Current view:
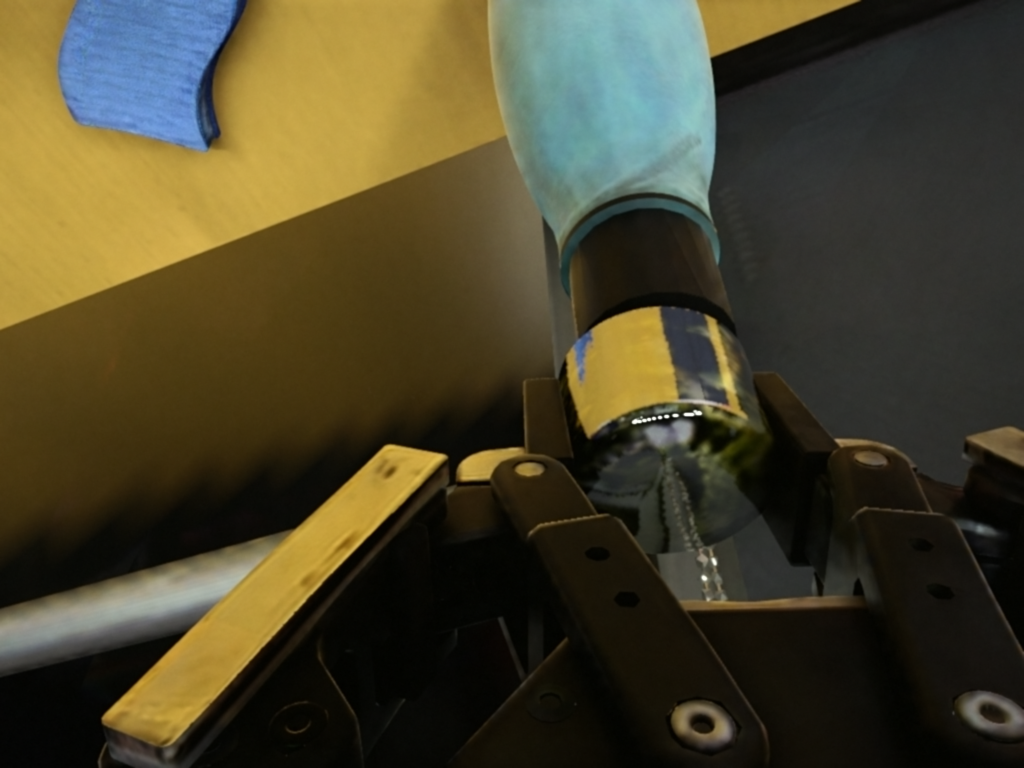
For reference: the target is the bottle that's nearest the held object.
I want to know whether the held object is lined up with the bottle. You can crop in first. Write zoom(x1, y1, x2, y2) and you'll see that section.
zoom(430, 190, 860, 620)
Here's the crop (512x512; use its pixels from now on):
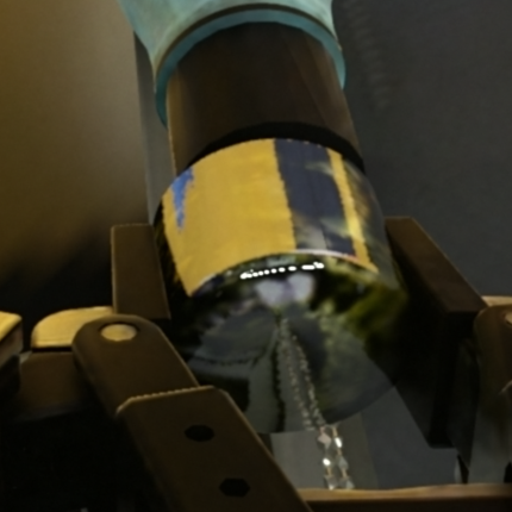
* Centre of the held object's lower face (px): (264, 229)
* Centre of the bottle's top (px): (270, 193)
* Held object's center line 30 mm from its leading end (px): (288, 359)
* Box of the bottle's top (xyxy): [176, 121, 366, 255]
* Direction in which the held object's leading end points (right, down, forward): [0.01, -0.65, 0.76]
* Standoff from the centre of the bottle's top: 8.0 mm
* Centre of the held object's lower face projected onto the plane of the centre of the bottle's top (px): (257, 196)
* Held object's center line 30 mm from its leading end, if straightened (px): (291, 373)

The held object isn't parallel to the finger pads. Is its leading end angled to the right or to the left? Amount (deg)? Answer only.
Right, 2°

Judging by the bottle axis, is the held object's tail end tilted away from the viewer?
No

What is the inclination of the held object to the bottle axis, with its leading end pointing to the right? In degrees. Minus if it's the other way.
0
